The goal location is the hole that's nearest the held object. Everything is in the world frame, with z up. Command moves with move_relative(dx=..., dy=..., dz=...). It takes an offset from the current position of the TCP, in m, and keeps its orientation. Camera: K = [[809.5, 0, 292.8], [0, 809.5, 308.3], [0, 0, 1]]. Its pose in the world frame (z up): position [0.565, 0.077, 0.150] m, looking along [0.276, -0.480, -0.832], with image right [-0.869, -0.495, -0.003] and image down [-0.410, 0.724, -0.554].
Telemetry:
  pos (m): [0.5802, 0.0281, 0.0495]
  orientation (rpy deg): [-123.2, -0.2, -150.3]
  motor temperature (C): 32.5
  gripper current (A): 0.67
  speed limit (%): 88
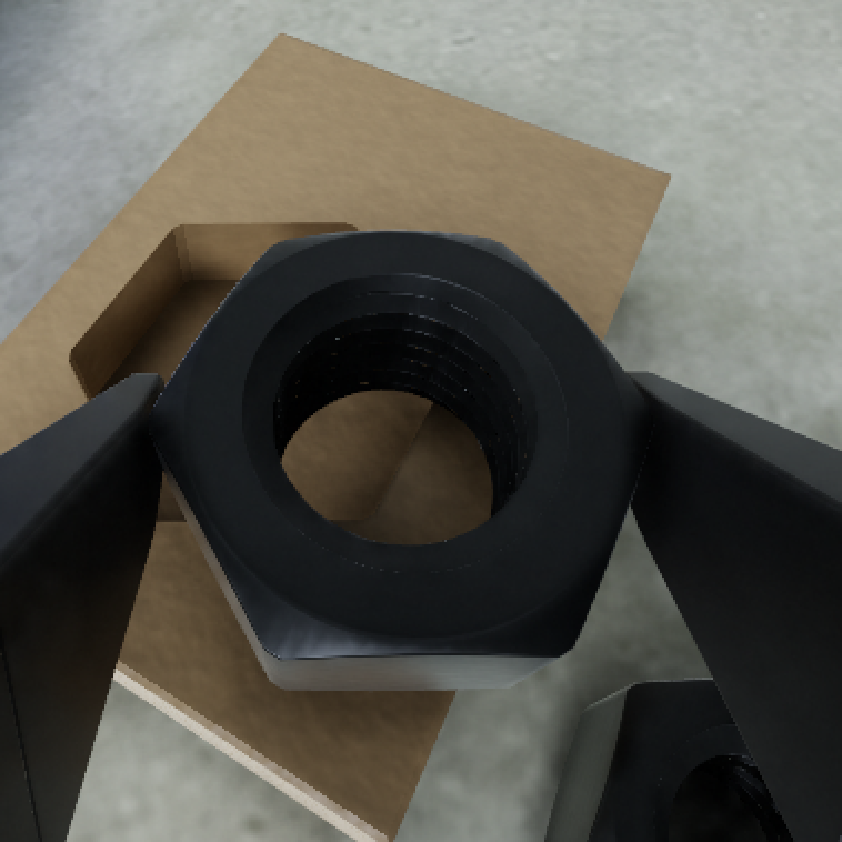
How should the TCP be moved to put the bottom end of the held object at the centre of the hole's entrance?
move_relative(dx=0.0280, dy=-0.0124, dz=-0.0017)
